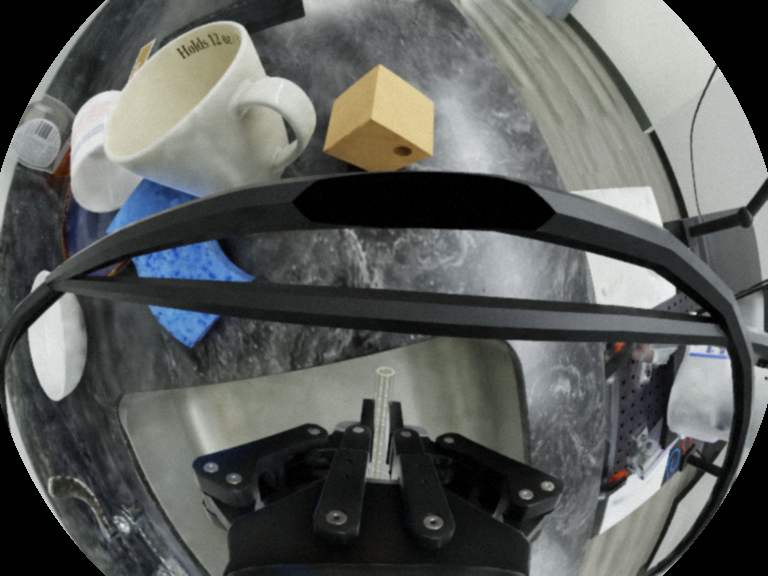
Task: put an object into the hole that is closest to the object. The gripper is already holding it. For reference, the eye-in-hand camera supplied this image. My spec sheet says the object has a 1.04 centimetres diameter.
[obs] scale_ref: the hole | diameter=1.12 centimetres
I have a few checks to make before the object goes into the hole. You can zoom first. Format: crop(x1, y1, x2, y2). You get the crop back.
crop(260, 0, 690, 430)
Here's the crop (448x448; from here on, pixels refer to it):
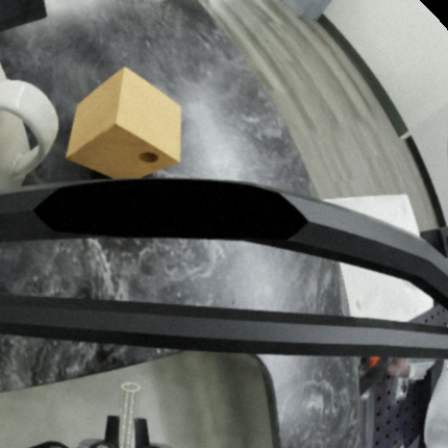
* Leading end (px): [130, 386]
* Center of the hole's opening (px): [148, 157]
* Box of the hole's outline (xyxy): [138, 152, 158, 162]
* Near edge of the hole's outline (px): [148, 152]
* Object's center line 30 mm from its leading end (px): [126, 432]
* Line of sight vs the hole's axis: 58 degrees
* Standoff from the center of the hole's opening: 125 mm
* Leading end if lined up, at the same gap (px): [129, 388]
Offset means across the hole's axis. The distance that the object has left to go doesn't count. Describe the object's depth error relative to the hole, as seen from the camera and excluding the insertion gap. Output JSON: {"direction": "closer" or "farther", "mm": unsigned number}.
{"direction": "farther", "mm": 4}
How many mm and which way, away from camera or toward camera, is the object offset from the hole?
4 mm away from the camera.
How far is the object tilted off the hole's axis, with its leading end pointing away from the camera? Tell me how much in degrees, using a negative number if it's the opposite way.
-14
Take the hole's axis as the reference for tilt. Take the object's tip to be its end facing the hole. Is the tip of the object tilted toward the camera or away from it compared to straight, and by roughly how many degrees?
Toward the camera, 14°
